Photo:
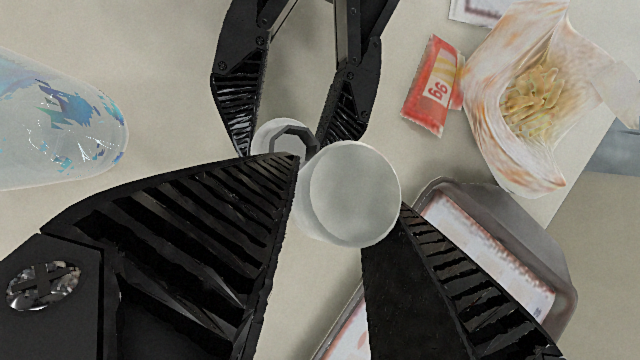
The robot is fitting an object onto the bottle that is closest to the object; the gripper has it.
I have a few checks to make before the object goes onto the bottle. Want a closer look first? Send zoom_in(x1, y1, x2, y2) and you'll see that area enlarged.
zoom_in(240, 90, 440, 290)
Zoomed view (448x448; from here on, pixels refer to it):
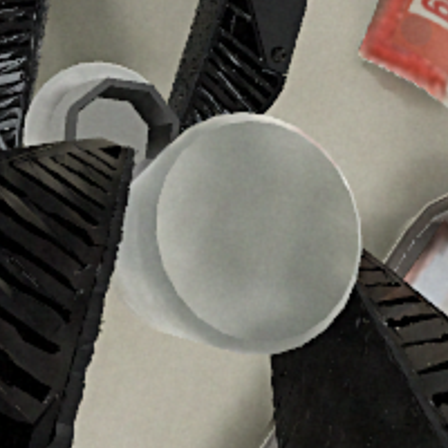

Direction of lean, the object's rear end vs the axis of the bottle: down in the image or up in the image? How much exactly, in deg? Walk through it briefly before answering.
Leading end at (188, 248)
20 mm back along its center line: (239, 234)
If it were straight, that would be at (233, 280)
The difference has a component of 44.7 px up in the image
At about 8.19 px/mm, that's 44.7 / 8.19 = 5.5 mm
Its rear end leans asin(5.5 / 20) = 16° that way, so its leading end points down in the image
Answer: Up, 16 degrees

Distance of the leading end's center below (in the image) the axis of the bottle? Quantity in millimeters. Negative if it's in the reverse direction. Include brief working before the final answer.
Leading end at (188, 248), bottle at (124, 135)
Gap along the axis ≈ 17.9 mm
Pushed straight on, it lands at (163, 230)
Its miss has a component of 94.9 px down in the image
Scale that way ≈ 5.31 px/mm
Offset = 94.9 / 5.31 = 17.9 mm
Answer: 17.9

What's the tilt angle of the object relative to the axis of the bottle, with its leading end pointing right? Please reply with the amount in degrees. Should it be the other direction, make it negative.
-3
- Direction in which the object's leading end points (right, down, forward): [-0.29, 0.17, 0.94]
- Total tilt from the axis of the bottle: 16 degrees
